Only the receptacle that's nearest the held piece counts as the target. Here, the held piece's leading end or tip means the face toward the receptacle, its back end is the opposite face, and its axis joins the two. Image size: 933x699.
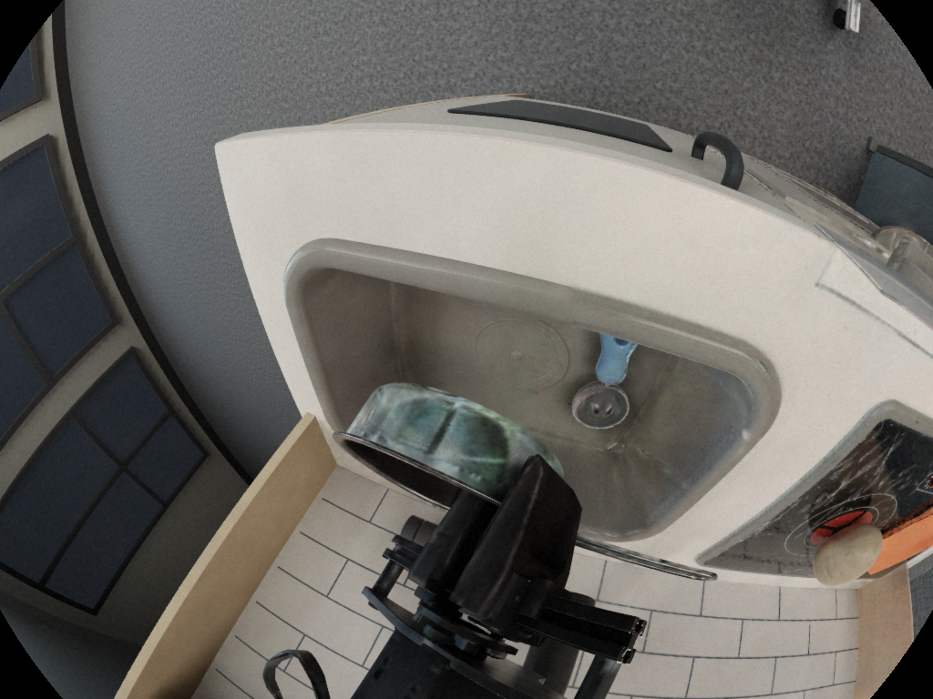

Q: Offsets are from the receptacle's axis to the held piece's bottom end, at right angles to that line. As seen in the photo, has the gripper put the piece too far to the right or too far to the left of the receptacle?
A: It has put it too far to the left.

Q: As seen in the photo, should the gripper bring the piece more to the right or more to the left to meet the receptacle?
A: It should bring it more to the right.

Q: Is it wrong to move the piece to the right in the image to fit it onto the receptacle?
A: No

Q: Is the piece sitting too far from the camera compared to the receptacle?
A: No

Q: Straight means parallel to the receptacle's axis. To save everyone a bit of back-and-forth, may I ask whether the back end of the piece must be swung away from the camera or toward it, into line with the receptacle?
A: Toward
